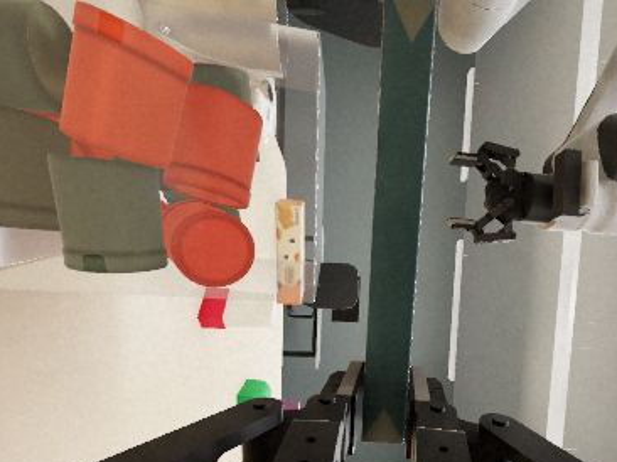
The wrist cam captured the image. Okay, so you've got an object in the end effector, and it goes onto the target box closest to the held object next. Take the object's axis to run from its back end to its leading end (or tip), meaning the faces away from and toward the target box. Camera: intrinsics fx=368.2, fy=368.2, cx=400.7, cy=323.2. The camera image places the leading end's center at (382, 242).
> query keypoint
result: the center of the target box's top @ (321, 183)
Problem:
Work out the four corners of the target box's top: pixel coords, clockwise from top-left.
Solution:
(320, 28), (326, 93), (321, 262), (314, 305)

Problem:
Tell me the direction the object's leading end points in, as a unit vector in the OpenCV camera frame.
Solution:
[-1.00, -0.08, 0.02]

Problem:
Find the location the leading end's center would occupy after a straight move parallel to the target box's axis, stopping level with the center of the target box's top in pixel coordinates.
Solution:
(319, 237)

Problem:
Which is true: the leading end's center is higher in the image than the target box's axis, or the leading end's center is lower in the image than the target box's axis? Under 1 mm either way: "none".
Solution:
lower

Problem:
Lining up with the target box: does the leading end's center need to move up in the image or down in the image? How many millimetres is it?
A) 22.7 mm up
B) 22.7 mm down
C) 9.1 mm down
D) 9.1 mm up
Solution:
A

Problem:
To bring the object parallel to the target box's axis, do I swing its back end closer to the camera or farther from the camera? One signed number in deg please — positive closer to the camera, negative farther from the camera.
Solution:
-12.2

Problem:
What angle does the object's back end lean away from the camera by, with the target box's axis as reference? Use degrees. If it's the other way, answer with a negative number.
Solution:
-12.2

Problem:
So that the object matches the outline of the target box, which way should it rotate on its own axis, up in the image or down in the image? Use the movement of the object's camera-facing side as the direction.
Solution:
down

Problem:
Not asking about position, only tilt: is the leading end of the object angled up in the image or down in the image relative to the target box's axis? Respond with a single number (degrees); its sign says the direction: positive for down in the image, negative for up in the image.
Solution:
+1.1
